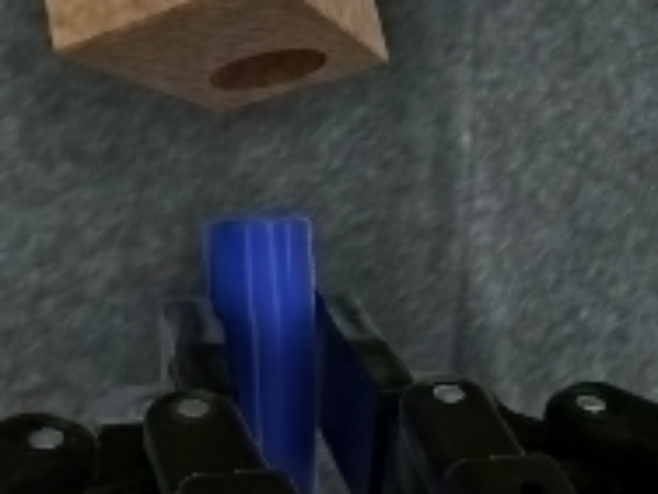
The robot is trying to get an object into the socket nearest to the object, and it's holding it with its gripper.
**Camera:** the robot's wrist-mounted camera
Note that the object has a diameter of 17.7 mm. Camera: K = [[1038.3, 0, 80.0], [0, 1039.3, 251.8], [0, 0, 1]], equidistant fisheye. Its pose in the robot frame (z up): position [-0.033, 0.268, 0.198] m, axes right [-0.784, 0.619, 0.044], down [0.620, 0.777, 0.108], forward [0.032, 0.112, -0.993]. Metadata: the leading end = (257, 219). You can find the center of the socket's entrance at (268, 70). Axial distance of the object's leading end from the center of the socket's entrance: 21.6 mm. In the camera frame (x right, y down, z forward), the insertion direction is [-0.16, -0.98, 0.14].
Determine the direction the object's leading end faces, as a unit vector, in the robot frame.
[-0.58, -0.81, -0.09]
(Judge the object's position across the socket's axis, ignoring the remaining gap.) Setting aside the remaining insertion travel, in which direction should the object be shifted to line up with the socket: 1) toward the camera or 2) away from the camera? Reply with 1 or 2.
1
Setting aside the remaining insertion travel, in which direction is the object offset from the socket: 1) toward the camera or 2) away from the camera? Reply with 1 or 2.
2
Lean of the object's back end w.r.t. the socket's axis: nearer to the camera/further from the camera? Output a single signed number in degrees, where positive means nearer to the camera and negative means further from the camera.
-8
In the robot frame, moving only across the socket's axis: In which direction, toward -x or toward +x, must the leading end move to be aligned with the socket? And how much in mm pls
-x, 5.1 mm
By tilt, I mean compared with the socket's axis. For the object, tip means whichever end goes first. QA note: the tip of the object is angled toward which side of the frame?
Right
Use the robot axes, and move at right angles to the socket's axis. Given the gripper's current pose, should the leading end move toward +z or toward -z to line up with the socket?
+z
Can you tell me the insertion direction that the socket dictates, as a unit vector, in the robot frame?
[-0.47, -0.84, -0.25]
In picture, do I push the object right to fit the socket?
Yes
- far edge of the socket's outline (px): (270, 86)
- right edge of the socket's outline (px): (327, 58)
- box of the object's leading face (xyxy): [204, 216, 308, 222]
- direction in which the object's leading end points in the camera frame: [-0.05, -1.00, -0.02]
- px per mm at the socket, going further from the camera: 1.7
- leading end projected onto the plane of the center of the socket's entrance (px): (232, 93)
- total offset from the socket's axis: 11.7 mm
